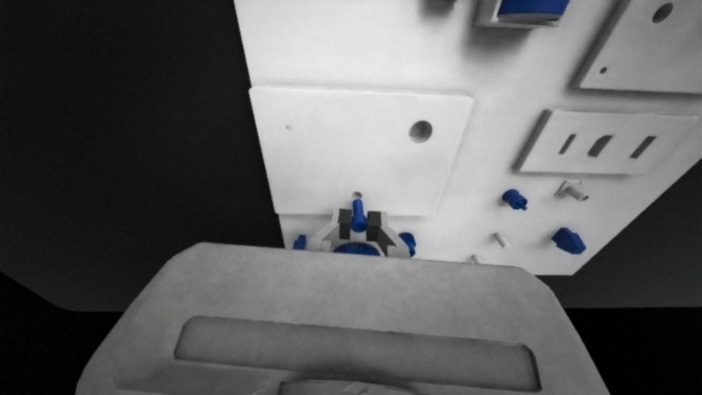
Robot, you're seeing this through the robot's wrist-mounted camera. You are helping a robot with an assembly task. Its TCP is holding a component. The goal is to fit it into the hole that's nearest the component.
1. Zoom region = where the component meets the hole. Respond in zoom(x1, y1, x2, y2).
zoom(300, 150, 400, 250)
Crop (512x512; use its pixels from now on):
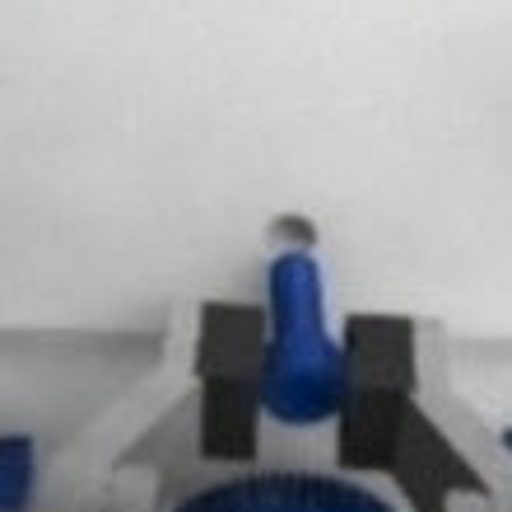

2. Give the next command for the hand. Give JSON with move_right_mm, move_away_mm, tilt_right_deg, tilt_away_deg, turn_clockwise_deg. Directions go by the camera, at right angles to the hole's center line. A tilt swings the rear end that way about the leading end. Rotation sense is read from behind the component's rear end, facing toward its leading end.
{"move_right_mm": -0.4, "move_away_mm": -0.2, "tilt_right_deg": 0, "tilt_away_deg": -4, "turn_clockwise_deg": 0}

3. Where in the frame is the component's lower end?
[294, 271]

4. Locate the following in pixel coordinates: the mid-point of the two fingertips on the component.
[304, 332]

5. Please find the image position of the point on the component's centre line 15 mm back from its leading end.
[298, 335]

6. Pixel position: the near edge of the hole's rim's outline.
[287, 216]

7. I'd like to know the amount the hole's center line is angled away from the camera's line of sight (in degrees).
35

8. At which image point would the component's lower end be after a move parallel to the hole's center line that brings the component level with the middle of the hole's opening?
[291, 238]

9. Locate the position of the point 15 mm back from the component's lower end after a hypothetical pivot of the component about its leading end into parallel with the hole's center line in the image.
[298, 329]

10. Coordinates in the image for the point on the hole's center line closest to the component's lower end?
[292, 270]
